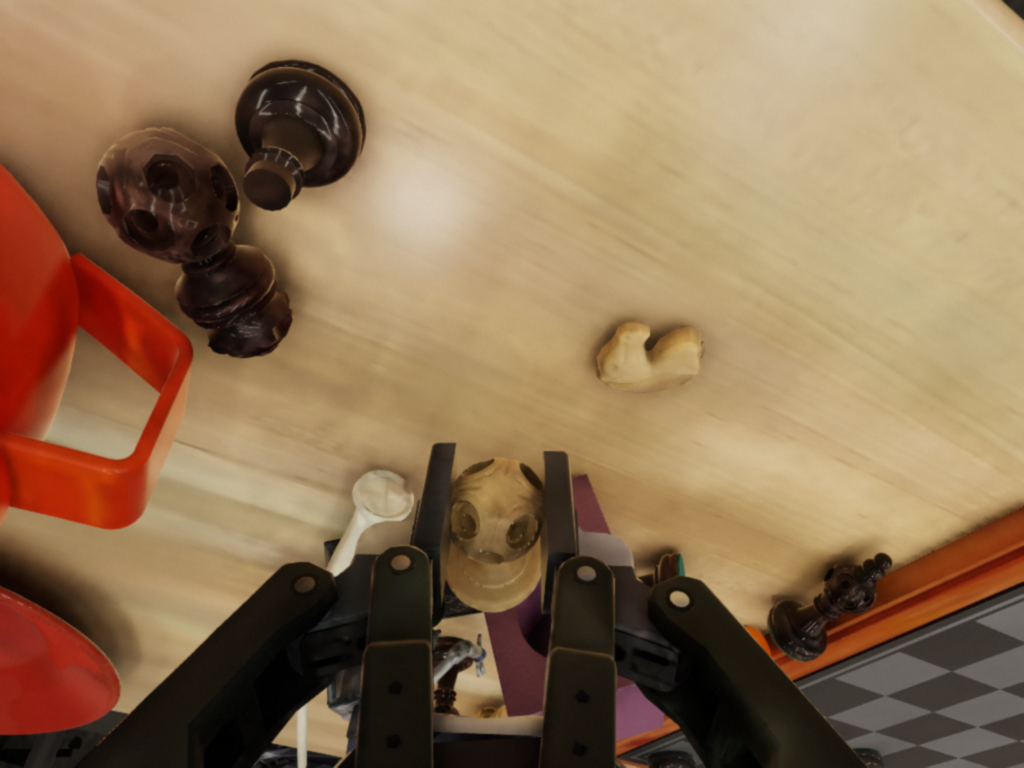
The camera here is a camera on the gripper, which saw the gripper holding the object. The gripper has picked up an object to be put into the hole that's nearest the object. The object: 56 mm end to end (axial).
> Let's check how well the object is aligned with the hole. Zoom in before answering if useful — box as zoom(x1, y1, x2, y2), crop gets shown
zoom(300, 378, 690, 768)
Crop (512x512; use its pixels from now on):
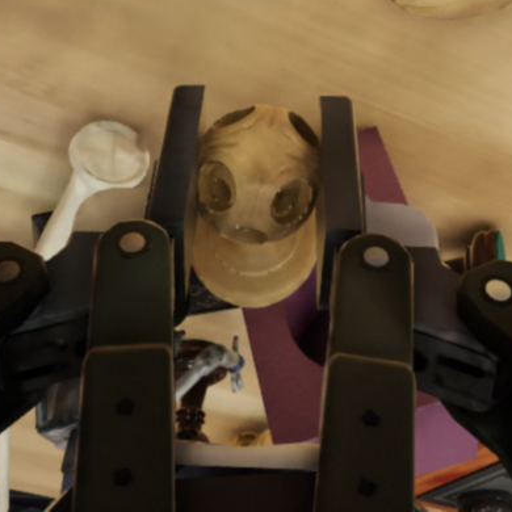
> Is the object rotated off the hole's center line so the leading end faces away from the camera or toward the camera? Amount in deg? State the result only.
away, 14°
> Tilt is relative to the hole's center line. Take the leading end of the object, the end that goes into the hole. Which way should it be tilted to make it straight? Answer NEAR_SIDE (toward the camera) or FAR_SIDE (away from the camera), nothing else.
NEAR_SIDE
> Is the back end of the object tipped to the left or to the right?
right
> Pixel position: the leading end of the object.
(254, 242)
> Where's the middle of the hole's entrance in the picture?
(351, 307)
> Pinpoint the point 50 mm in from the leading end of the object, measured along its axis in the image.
(261, 162)
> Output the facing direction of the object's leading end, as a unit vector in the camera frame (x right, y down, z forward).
[-0.05, 0.52, 0.85]
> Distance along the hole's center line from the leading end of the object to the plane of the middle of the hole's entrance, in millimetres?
36 mm
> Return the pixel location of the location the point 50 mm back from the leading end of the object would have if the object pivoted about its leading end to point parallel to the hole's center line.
(222, 111)
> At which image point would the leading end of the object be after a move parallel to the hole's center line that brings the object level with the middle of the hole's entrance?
(272, 313)
